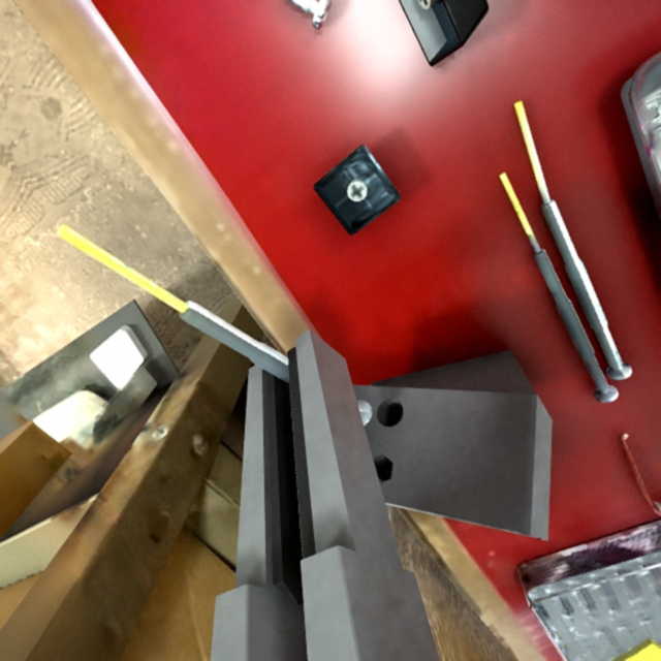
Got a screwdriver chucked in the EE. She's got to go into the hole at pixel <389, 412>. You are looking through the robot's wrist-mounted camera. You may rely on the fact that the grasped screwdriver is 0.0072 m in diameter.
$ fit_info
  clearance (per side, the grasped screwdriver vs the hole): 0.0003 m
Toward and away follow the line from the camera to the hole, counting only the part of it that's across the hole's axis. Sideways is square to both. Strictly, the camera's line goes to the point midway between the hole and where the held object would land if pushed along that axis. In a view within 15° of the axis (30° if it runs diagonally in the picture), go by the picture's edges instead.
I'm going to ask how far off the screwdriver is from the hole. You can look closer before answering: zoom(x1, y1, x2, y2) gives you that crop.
zoom(330, 360, 440, 470)
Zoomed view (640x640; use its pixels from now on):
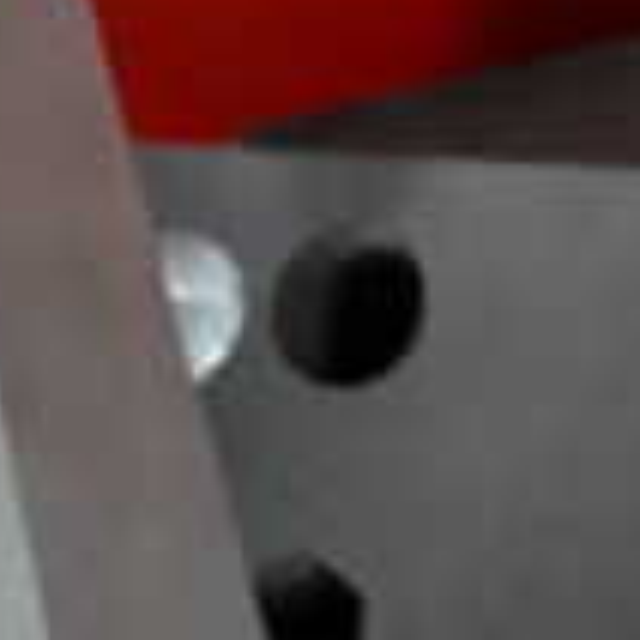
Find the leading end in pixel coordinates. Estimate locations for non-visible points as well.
x=182, y=316
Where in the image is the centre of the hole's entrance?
x=346, y=305
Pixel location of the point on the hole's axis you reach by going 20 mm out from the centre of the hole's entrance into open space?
x=134, y=171
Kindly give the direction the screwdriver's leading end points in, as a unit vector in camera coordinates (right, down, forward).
[0.58, 0.45, 0.67]
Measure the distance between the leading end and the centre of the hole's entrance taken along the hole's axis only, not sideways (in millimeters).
5.5 mm
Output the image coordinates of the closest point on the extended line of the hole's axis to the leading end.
x=293, y=271
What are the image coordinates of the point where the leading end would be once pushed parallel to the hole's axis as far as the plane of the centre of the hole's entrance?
x=237, y=347
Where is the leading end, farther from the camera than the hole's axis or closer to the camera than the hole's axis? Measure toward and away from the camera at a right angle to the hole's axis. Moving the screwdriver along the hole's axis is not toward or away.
farther
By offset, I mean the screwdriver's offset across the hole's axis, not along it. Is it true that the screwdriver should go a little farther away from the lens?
No
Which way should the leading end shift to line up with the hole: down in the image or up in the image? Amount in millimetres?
up, 4.3 mm
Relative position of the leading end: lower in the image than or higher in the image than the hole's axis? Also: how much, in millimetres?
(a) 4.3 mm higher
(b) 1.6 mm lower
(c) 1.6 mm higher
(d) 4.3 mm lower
d
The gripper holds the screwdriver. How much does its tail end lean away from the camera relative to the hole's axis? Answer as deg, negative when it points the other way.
6
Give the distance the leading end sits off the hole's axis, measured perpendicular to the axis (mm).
5.8 mm
